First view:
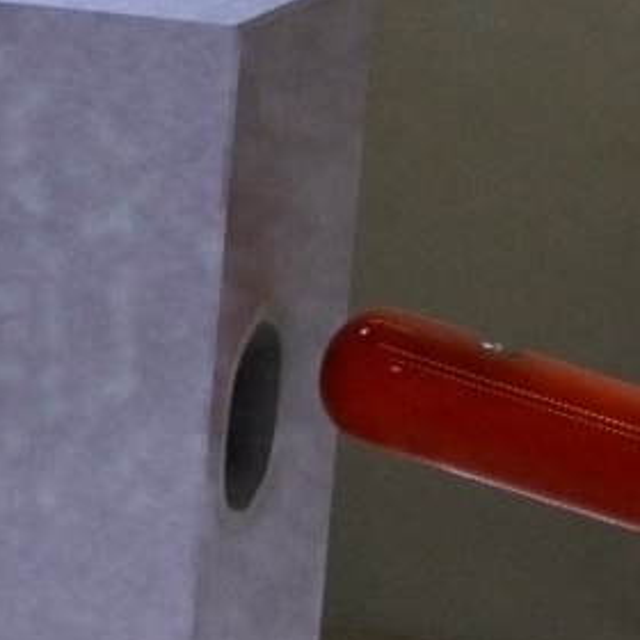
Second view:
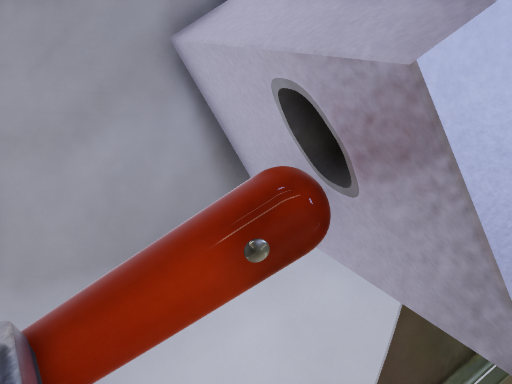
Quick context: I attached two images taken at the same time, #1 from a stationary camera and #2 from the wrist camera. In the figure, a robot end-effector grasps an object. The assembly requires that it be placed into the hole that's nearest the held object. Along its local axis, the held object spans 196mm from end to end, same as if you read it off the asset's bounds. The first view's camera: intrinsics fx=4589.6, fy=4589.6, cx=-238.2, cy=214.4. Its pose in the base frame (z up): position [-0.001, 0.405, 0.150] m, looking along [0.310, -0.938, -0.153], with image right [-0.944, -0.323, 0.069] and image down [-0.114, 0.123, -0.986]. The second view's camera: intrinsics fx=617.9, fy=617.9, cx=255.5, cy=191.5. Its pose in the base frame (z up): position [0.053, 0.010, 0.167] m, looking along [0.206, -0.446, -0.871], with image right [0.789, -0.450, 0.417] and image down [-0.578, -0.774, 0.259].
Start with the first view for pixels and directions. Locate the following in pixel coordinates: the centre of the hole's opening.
(253, 416)

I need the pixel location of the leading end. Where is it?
(324, 355)

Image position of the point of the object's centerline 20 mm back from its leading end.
(513, 419)

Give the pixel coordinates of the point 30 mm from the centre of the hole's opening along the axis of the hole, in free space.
(550, 455)

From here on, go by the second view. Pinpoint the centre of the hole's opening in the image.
(314, 139)

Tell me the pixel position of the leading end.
(322, 188)

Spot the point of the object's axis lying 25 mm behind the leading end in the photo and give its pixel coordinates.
(211, 258)

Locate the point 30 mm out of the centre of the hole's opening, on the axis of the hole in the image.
(190, 229)

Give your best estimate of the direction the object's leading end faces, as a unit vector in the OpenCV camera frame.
[0.85, -0.53, 0.01]

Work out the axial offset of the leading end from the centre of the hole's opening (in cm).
0.53

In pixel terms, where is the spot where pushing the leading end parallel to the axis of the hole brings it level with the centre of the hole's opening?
(343, 172)

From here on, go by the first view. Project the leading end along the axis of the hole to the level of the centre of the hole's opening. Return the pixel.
(272, 348)

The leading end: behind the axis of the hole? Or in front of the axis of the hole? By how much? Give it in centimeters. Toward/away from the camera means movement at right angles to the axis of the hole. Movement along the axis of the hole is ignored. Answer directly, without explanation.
0.55 cm behind

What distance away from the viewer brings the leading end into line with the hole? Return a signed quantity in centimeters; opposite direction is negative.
-0.55

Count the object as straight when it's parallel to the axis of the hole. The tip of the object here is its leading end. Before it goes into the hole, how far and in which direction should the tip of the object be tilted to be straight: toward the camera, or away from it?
4° away from the camera

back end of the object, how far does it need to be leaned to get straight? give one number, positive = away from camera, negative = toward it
-4°

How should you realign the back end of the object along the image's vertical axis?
Tilt it up

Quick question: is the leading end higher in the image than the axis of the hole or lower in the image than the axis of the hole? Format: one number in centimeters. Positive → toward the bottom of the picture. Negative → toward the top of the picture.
-0.71

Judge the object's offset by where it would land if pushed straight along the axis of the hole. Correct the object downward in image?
Yes

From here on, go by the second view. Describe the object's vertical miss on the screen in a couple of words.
Too far down

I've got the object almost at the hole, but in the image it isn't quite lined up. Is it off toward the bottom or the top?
bottom
